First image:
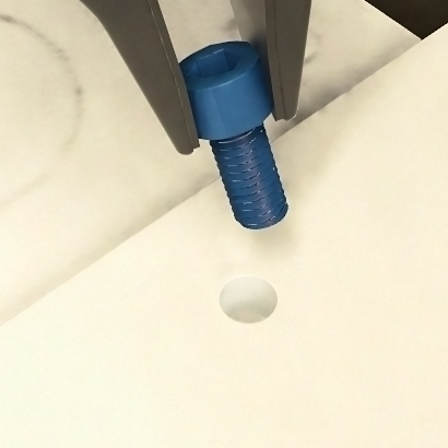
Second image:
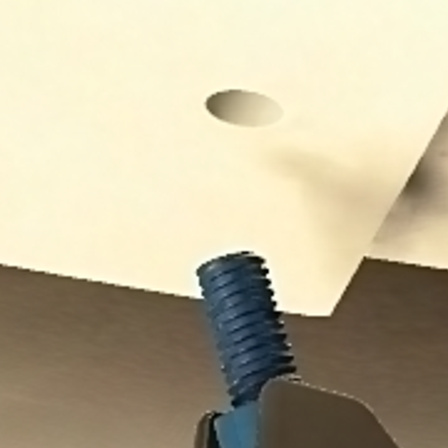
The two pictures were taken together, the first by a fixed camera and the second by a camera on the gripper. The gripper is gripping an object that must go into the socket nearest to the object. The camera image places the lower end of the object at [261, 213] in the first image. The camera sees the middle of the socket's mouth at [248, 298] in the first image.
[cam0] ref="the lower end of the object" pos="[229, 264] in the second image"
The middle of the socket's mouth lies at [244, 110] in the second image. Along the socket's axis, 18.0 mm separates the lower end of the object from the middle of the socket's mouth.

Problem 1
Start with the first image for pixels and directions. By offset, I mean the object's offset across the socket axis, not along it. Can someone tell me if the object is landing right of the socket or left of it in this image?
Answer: It's landing right of it.

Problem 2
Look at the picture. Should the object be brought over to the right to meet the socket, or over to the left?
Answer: left

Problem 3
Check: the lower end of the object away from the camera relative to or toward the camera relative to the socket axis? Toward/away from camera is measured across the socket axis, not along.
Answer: Away

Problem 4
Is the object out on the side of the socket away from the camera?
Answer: Yes

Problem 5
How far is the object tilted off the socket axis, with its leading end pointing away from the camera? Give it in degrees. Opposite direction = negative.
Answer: -16

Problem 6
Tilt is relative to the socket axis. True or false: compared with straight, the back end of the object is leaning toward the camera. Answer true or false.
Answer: false

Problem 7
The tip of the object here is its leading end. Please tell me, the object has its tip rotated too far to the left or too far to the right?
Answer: Too far to the right.

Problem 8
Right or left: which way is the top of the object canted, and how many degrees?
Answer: Left, 16 degrees
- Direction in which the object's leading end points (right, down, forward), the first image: [0.31, 0.74, 0.60]
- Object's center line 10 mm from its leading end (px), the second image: [252, 346]
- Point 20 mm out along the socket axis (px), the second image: [219, 269]
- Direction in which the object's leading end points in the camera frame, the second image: [-0.26, -0.87, 0.42]
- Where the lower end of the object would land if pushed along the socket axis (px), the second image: [250, 124]
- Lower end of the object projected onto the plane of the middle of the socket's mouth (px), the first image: [259, 282]
